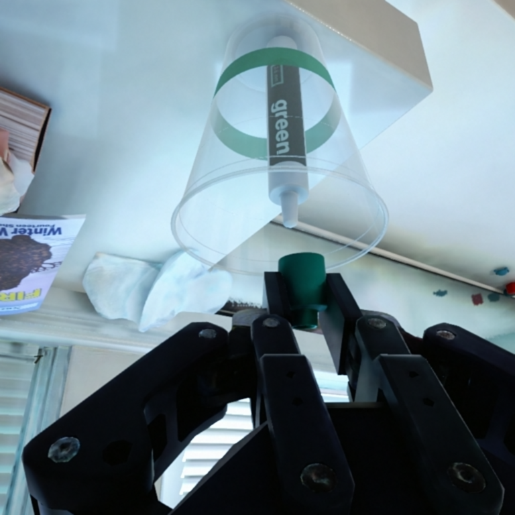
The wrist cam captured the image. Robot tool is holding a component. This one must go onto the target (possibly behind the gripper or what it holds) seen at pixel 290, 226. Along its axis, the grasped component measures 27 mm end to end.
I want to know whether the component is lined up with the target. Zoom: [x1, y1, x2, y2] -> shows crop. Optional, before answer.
[220, 180, 400, 360]
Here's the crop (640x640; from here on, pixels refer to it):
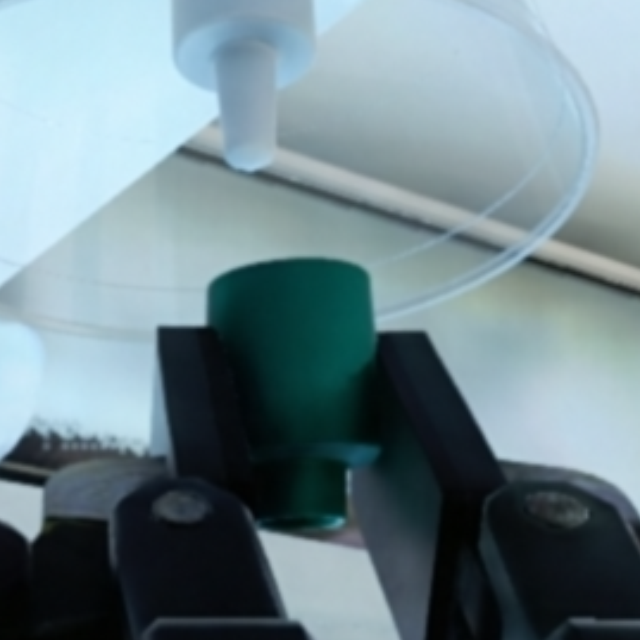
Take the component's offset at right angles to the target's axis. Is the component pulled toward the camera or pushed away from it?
pulled
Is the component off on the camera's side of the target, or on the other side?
the camera's side
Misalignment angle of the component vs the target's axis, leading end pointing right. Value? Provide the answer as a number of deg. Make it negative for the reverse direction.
1
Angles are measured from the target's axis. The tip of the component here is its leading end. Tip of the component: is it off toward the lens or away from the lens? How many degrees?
Toward the lens, 7°
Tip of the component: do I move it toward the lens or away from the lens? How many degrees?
Away from the lens, 7°
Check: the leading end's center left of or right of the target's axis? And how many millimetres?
right, 3.6 mm
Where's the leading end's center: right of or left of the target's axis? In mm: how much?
right, 3.6 mm
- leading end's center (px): (287, 279)
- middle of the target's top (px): (250, 166)
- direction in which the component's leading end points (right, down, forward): [-0.01, -0.95, 0.32]
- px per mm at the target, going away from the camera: 4.2
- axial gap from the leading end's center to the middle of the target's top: 17.2 mm
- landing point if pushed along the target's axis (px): (279, 146)
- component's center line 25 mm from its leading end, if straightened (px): (299, 495)
